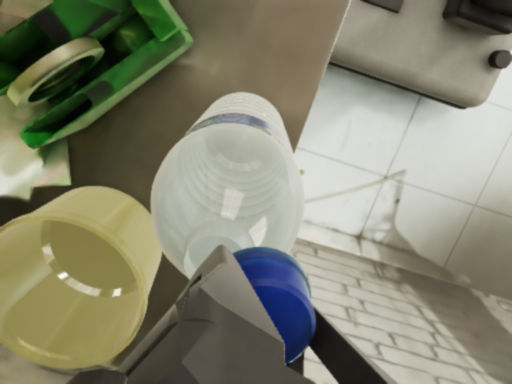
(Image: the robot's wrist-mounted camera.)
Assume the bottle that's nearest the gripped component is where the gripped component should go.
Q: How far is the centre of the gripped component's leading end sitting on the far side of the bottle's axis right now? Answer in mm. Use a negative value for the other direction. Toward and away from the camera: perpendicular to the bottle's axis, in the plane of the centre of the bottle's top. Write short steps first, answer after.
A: Leading end at [258, 292], bottle at [215, 265]
Gap along the axis ≈ 26.4 mm
Pushed straight on, it lands at [258, 258]
Its miss has a component of 11.1 px toward the camera
Scale that way ≈ 2.24 px/mm
Offset = 11.1 / 2.24 = 5.0 mm
=> -5.0

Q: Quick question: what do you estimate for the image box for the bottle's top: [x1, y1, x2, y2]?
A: [183, 235, 247, 293]

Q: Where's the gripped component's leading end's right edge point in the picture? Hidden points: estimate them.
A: [308, 296]

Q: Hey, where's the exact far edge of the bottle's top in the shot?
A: [213, 293]

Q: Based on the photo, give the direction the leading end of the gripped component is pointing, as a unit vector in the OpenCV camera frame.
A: [-0.05, -0.33, 0.94]
